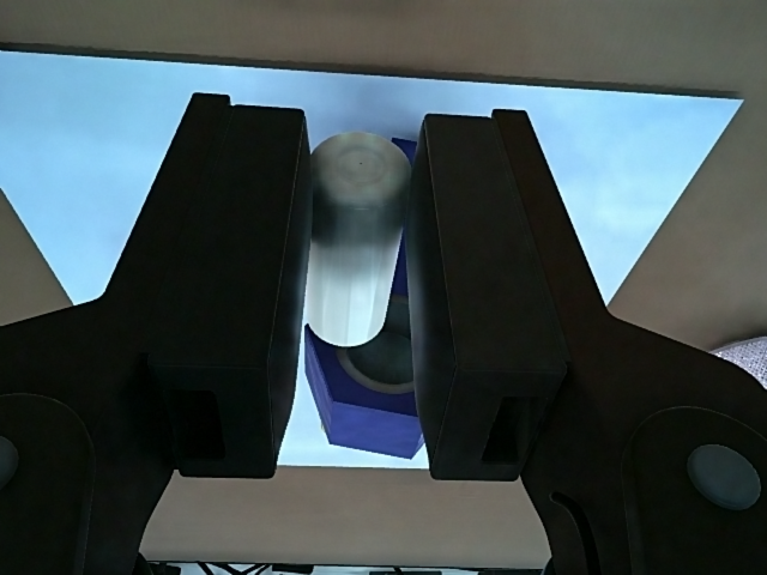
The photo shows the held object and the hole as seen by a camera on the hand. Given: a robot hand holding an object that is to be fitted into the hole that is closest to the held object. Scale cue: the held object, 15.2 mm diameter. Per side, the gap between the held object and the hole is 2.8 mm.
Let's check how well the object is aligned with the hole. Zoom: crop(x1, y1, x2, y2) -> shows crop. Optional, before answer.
crop(190, 60, 590, 460)
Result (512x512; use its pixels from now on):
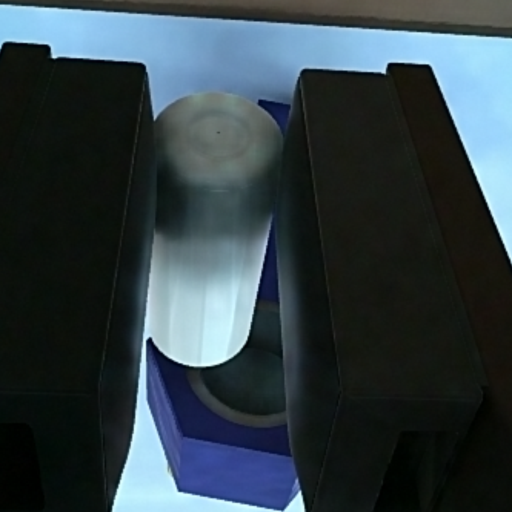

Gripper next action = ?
Shift the object 10.1 mm right and 4.3 mm away from the camera. Then push it straight in.

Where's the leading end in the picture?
[199, 323]

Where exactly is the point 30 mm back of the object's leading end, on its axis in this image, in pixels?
[212, 188]

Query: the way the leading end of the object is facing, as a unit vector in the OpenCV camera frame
[-0.10, 0.57, 0.82]

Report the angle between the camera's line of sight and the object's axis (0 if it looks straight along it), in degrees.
32°

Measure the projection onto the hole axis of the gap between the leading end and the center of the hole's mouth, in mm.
14.9 mm

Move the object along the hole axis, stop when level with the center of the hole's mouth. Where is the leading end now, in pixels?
[194, 372]

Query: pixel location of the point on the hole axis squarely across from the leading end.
[268, 310]
